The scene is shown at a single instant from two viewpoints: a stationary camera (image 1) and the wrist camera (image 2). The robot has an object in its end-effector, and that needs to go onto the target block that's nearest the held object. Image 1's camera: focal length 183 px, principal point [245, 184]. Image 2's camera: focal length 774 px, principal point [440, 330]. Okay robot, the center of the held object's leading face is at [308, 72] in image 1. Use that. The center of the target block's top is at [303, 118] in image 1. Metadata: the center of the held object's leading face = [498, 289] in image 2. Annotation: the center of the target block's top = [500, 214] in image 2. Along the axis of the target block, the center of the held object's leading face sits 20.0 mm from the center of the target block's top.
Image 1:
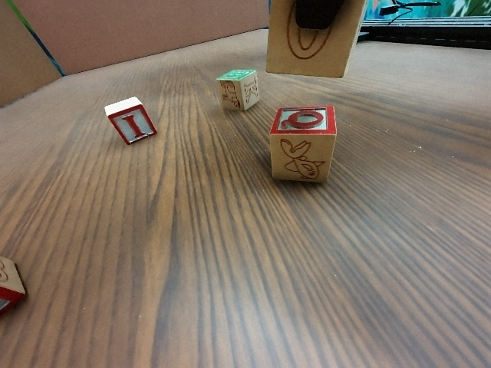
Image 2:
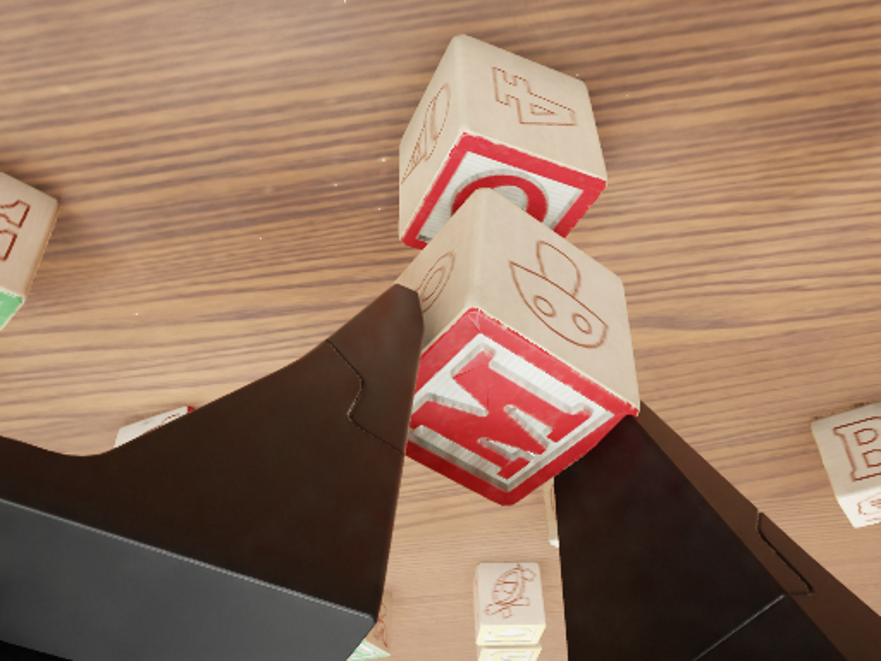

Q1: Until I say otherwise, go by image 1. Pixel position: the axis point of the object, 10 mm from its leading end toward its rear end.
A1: [314, 44]
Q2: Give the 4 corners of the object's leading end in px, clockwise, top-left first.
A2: [264, 72], [285, 69], [347, 72], [342, 78]
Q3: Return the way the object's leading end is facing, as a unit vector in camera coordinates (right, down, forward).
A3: [-0.03, 0.81, 0.58]
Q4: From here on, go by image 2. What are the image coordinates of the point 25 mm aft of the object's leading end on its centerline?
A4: [492, 395]
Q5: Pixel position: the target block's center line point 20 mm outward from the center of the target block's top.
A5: [508, 296]
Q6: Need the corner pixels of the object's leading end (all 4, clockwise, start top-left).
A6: [482, 180], [626, 279], [511, 378], [377, 299]
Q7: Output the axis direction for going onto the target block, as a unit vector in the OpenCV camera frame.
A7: [-0.02, -0.80, 0.61]
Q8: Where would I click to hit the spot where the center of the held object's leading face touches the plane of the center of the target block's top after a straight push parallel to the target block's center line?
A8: [491, 207]
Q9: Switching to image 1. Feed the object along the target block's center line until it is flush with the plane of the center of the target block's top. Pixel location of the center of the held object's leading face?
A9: [305, 116]
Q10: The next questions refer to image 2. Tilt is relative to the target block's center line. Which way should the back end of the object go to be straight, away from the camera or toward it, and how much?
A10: Away from the camera, 12.4 degrees.
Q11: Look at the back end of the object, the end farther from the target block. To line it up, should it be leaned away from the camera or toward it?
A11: Away
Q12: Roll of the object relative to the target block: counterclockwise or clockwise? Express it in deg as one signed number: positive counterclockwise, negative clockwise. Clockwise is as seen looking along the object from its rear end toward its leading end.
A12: -11.0
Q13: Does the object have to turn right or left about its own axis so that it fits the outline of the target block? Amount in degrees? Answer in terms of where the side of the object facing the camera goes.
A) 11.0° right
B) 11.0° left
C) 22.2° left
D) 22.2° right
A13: B
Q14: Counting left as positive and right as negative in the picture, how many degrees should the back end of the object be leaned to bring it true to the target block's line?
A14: -5.1°
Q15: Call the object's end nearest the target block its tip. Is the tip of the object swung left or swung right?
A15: It's swung right.
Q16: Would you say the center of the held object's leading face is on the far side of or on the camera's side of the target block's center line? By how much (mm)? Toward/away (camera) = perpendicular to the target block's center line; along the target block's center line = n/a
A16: camera's side, 2.1 mm
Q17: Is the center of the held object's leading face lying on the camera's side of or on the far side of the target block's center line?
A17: camera's side
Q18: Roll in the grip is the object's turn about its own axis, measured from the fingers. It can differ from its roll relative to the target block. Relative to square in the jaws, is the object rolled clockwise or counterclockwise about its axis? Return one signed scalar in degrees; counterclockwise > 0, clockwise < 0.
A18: -10.2
